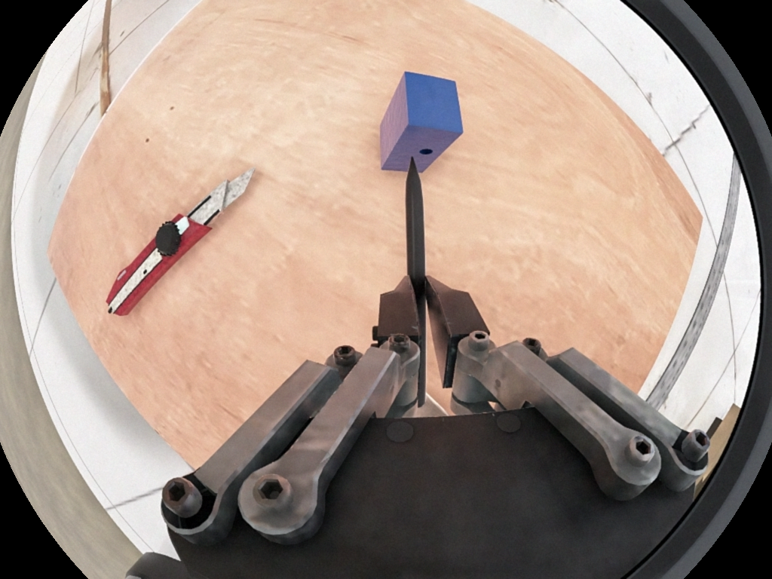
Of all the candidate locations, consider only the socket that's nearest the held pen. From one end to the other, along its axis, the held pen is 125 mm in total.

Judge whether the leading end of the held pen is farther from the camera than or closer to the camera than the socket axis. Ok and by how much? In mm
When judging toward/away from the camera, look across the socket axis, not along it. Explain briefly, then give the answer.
Leading end at (412, 156), socket at (426, 151)
Gap along the axis ≈ 7.5 mm
Pushed straight in, it lands at (411, 144)
Its miss has a component of 8.4 px closer to the camera
Scale that way ≈ 0.81 px/mm
Offset = 8.4 / 0.81 = 10.4 mm
=> 10.4 mm closer

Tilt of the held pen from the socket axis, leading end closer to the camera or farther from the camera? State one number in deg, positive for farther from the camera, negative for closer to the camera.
0
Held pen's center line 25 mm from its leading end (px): (414, 203)
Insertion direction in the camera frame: [-0.03, -1.00, -0.03]
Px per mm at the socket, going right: 1.8
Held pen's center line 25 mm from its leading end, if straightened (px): (414, 203)
